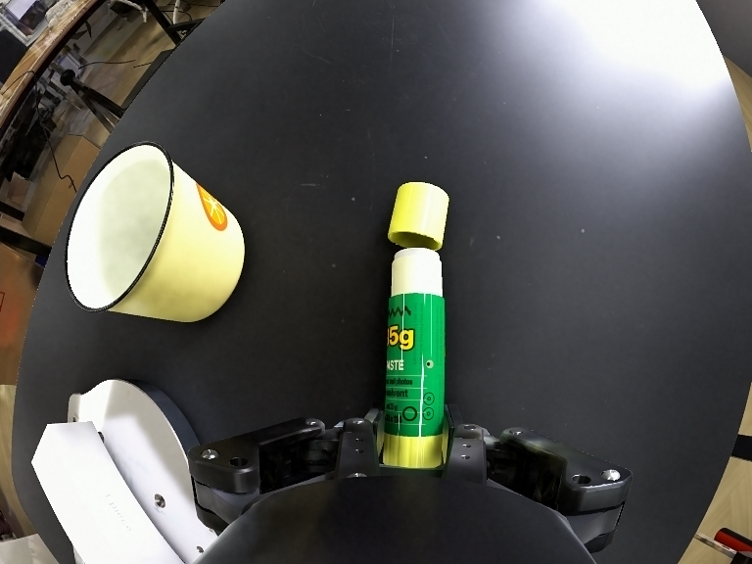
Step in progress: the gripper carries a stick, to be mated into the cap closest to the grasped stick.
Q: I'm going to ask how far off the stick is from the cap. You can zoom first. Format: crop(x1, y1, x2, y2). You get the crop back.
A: crop(270, 160, 570, 460)
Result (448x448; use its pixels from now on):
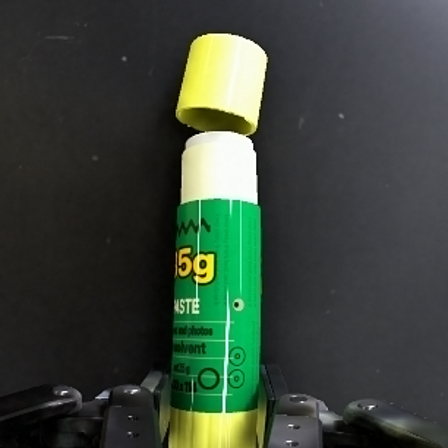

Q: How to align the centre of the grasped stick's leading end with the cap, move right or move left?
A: Left

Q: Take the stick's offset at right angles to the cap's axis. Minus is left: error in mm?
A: 2.7 mm

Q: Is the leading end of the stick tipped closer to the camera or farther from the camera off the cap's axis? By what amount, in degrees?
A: Farther, 6°

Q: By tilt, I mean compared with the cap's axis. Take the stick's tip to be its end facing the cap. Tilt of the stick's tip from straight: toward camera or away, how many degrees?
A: Away, 6°
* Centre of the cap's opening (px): (215, 122)
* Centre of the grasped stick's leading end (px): (219, 143)
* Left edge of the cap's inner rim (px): (178, 115)
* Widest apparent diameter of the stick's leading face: 67 px
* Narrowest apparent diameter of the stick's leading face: 25 px
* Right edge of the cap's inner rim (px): (252, 130)
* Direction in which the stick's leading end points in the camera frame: [0.04, -0.95, 0.30]
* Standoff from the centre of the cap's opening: 6.7 mm
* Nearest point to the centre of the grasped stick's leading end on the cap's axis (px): (212, 139)
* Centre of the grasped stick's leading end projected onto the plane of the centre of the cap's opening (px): (222, 126)
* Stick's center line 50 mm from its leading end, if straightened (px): (191, 277)
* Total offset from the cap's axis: 4.2 mm
